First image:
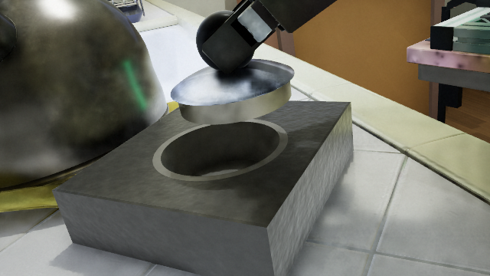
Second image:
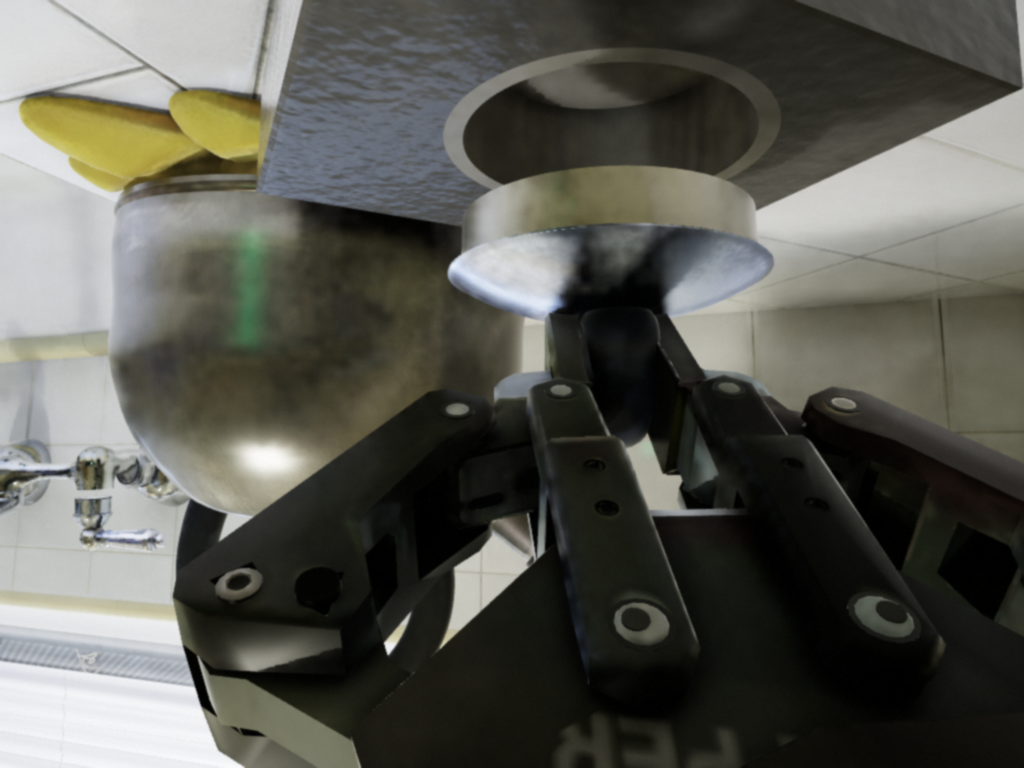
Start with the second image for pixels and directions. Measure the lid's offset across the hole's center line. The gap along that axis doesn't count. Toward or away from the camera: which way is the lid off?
Toward the camera
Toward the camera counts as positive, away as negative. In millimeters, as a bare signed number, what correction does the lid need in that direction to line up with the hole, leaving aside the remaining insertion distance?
-14.6
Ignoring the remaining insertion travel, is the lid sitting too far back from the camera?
No.
